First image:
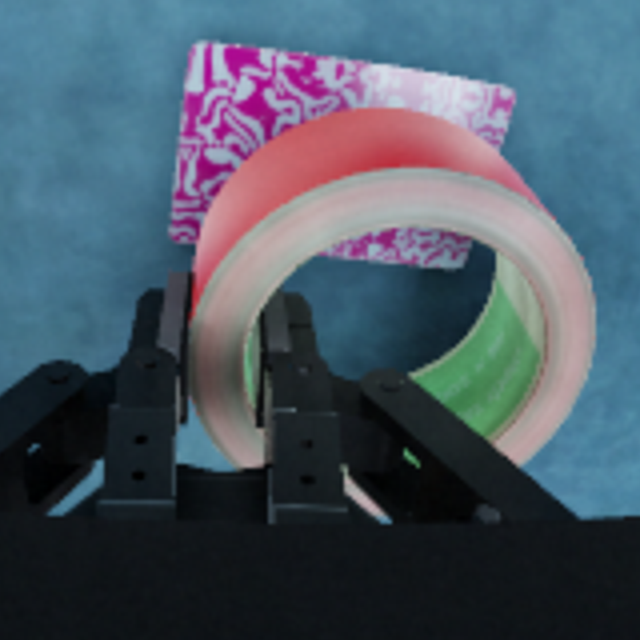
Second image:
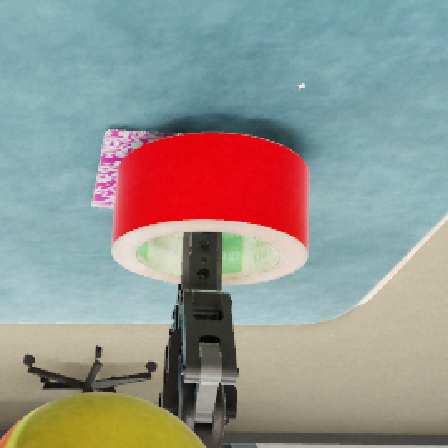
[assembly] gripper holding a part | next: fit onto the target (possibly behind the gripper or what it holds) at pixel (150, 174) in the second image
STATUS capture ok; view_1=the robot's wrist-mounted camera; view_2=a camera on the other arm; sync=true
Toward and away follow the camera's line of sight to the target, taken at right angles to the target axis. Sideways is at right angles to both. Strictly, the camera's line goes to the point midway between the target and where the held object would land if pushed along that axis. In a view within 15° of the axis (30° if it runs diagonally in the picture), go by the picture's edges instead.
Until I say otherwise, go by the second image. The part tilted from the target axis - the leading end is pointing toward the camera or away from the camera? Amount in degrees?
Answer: 3 degrees toward
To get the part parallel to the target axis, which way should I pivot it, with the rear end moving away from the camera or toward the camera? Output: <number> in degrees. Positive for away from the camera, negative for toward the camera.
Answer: -3
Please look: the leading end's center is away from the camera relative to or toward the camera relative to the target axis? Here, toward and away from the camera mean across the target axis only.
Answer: toward
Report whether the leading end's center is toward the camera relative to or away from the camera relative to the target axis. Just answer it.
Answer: toward
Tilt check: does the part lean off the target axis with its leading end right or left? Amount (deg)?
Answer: 4 degrees right
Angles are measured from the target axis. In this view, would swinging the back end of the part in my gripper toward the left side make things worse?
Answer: Yes
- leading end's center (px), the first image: (371, 277)
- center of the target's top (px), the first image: (341, 164)
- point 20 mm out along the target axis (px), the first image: (355, 197)
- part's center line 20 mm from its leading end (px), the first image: (382, 313)
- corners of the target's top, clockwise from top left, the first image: (189, 43), (517, 89), (464, 268), (169, 242)
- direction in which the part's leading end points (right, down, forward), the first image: [0.01, -0.55, 0.84]
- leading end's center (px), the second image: (211, 177)
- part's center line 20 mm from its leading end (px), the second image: (209, 212)
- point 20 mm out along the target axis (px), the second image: (150, 208)
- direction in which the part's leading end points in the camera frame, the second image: [0.08, -0.97, 0.23]
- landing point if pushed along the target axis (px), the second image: (210, 165)
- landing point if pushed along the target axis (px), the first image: (367, 264)
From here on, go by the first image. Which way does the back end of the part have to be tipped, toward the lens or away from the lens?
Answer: Away from the lens
